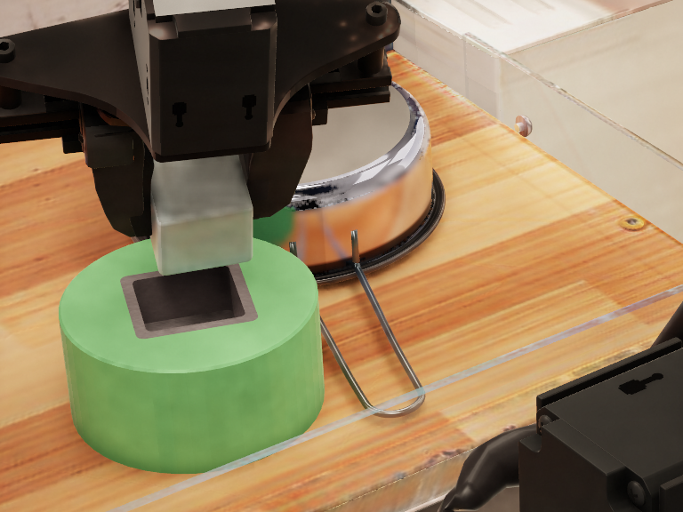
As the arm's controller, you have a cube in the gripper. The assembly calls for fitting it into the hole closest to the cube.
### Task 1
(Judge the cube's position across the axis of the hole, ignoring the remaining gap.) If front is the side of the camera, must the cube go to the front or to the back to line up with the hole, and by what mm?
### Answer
To the front, 4.1 mm.
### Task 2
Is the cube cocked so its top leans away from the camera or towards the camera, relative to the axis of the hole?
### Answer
Towards
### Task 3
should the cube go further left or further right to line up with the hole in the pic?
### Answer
further left
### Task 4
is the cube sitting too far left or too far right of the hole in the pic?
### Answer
too far right
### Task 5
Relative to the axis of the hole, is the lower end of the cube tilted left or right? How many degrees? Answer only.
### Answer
Left, 3°
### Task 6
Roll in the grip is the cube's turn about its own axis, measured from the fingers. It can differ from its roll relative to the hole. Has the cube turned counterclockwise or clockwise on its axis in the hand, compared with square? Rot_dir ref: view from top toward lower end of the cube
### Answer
Counterclockwise
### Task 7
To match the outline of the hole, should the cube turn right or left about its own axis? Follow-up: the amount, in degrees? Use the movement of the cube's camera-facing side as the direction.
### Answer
Left, 1°
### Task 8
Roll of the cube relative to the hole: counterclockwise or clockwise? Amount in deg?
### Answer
Counterclockwise, 1°
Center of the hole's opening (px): [188, 298]
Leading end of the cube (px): [197, 233]
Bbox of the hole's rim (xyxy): [131, 265, 246, 332]
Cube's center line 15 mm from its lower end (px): [197, 198]
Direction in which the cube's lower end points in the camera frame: [-0.04, 0.60, 0.80]
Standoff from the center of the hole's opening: 16.9 mm
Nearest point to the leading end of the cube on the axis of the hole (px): [182, 243]
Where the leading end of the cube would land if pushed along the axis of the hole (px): [202, 288]
